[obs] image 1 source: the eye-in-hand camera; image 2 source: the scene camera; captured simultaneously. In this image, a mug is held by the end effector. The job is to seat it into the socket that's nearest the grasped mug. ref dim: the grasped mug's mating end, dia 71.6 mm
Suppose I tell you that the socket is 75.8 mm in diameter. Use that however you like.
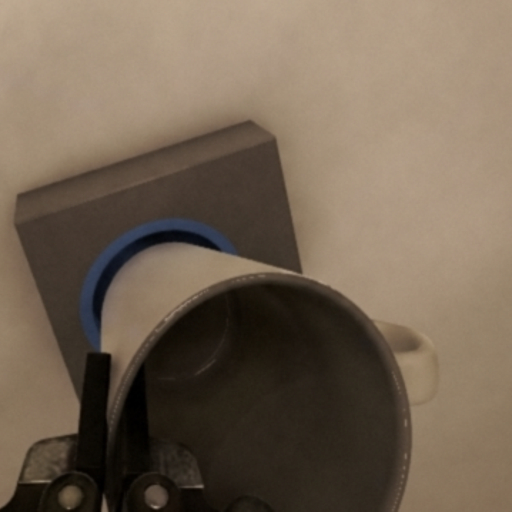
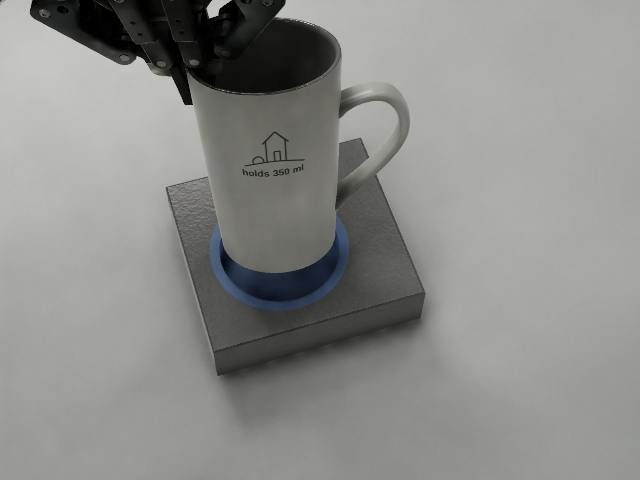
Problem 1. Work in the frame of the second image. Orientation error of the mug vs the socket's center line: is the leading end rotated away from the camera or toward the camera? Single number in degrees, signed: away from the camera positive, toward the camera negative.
-20

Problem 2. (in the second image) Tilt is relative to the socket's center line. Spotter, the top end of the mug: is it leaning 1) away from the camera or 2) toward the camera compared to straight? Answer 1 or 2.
1

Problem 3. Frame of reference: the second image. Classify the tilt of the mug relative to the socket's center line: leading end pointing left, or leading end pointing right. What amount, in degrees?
2 deg right

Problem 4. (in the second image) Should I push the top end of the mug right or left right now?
Right
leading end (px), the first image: [172, 314]
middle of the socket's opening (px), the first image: [165, 297]
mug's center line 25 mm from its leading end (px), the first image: [183, 328]
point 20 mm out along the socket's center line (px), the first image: [174, 320]
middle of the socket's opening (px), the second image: [279, 248]
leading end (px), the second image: [278, 236]
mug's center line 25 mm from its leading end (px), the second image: [276, 204]
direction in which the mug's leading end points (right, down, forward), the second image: [0.04, 0.77, 0.64]
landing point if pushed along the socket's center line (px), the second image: [279, 248]
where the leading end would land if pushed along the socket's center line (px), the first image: [165, 297]
